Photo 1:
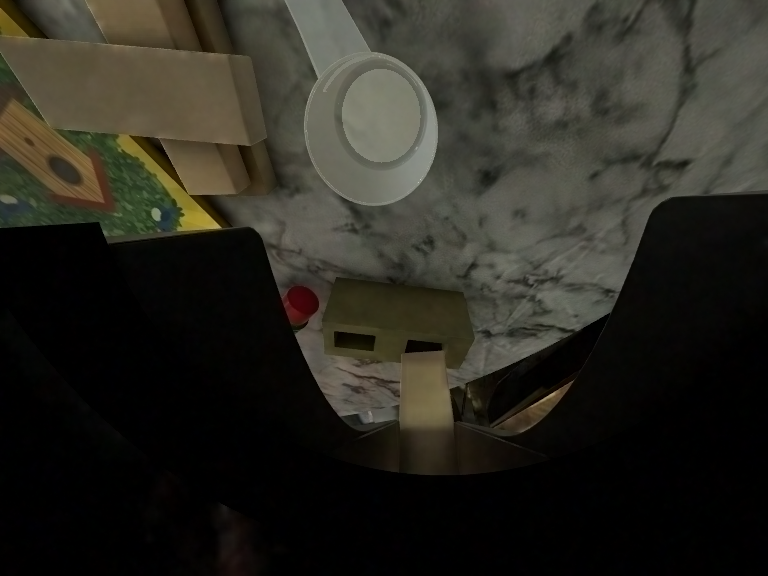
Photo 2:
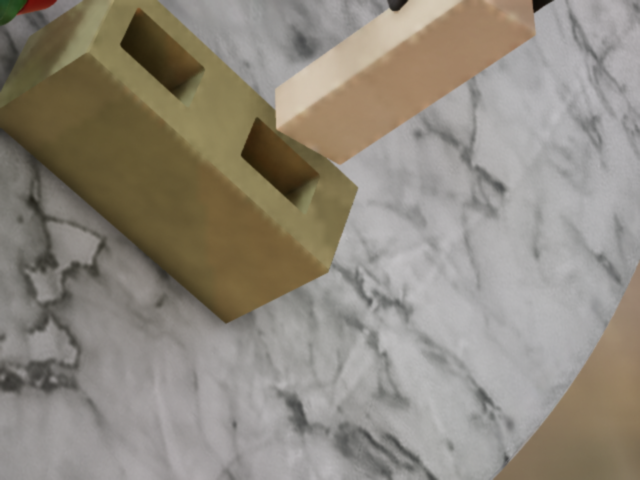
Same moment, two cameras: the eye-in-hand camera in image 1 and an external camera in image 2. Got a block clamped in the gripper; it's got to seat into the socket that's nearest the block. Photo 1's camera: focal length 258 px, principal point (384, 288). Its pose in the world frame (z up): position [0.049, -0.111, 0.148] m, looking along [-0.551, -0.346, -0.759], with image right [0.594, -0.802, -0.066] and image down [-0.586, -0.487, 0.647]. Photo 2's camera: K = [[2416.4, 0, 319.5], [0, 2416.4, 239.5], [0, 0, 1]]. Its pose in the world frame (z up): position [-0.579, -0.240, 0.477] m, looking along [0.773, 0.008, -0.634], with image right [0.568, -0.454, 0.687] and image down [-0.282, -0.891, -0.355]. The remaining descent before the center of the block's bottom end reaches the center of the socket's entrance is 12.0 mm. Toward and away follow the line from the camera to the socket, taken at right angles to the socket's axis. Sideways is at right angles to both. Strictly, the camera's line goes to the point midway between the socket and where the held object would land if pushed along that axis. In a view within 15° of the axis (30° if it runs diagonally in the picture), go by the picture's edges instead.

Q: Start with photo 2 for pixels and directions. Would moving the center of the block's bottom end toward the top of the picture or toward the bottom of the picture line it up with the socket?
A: Down

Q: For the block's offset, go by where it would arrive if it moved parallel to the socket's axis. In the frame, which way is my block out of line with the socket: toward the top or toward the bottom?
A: top

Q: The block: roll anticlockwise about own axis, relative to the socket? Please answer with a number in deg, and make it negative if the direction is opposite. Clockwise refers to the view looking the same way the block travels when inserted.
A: +17

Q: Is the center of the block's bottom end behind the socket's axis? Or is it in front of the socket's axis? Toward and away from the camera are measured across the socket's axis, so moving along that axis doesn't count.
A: Behind

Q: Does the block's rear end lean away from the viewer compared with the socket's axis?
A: Yes

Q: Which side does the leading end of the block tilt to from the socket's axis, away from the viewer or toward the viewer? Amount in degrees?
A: 5 deg toward

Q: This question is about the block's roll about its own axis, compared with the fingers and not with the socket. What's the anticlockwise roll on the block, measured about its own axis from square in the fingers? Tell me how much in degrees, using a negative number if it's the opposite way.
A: +5

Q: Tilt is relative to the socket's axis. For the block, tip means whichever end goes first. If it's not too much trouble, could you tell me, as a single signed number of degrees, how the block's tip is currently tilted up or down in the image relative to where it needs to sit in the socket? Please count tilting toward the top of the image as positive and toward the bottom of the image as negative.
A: -4°

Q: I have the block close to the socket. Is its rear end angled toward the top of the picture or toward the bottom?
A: Top
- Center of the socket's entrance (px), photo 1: (426, 349)
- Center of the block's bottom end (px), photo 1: (423, 359)
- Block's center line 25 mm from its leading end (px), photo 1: (425, 397)
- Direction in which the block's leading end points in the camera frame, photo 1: [0.08, -0.56, 0.82]
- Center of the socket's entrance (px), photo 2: (281, 165)
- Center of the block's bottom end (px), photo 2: (307, 127)
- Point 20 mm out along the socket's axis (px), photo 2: (329, 138)
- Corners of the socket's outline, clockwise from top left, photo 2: (256, 115), (320, 175), (305, 215), (240, 155)
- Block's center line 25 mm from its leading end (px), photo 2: (369, 84)
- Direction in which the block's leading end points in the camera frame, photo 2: [-0.69, 0.44, 0.57]
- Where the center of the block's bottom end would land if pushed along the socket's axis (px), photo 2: (278, 144)
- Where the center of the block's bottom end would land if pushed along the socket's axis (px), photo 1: (422, 343)

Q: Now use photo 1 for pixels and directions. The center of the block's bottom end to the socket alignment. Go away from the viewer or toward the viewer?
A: Away
